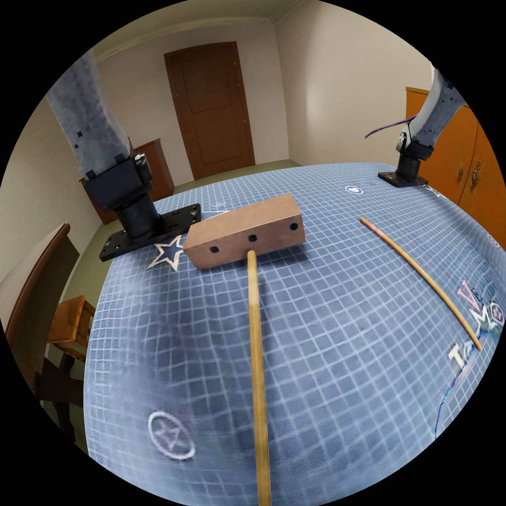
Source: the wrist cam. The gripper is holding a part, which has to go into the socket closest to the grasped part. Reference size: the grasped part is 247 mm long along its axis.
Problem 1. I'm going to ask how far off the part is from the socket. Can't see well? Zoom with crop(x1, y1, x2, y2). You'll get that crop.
crop(200, 190, 300, 290)
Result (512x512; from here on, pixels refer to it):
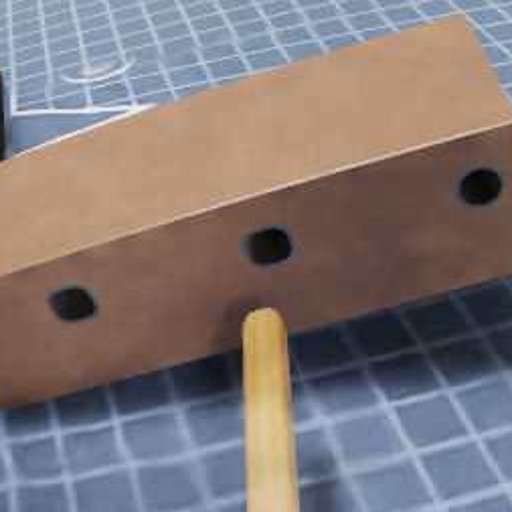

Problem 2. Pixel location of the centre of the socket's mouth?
[268, 247]

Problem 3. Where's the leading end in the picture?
[264, 318]

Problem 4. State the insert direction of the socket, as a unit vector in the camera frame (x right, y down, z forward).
[-0.05, -0.69, 0.72]

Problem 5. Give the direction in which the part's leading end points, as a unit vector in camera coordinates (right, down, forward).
[-0.04, -0.68, 0.73]

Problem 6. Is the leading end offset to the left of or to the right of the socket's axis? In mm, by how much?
left, 1.7 mm

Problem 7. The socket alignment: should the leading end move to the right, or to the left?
right

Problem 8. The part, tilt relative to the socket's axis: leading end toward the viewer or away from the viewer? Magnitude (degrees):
away, 1°

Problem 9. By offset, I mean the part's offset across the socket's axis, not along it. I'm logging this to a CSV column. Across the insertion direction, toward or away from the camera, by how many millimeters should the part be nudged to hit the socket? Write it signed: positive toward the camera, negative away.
2.8

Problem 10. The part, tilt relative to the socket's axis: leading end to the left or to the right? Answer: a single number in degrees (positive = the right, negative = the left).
0
